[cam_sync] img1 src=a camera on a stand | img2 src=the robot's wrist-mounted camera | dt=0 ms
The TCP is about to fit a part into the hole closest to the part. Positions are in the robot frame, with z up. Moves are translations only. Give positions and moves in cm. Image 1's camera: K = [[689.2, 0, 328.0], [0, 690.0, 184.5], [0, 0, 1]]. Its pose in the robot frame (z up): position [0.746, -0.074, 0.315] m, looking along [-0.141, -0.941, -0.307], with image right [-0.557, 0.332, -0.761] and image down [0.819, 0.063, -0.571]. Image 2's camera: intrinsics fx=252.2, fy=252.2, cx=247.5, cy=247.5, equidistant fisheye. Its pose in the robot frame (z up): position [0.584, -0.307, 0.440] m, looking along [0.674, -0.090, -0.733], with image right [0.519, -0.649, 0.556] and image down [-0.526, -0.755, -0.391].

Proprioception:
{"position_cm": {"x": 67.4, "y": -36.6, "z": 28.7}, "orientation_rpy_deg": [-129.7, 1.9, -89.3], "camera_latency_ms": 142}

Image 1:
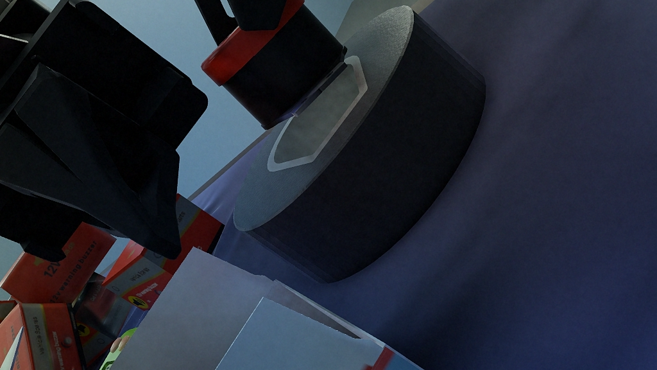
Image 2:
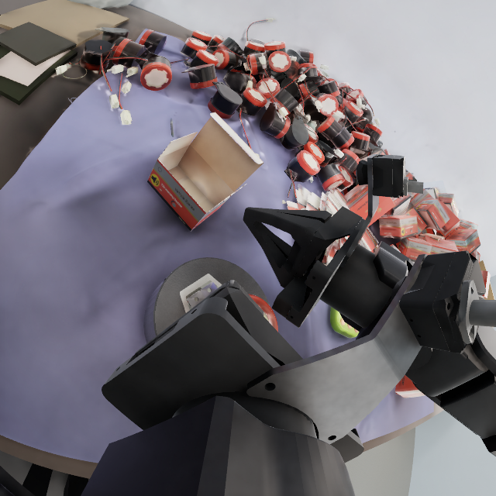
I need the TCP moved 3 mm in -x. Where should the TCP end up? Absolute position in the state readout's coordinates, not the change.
{"x": 67.1, "y": -36.6, "z": 28.7}

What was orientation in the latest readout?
[-129.7, 1.9, -89.3]
